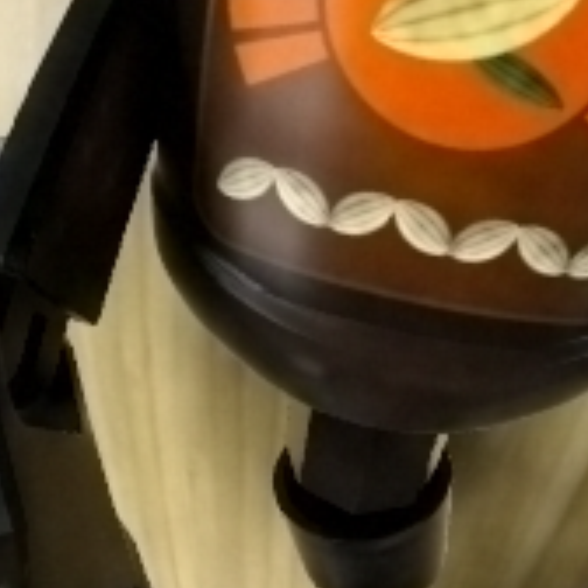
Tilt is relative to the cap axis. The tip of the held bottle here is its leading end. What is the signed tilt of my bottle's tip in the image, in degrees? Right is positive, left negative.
-14°
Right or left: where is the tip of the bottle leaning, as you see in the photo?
left
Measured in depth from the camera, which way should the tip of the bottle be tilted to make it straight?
Toward the camera
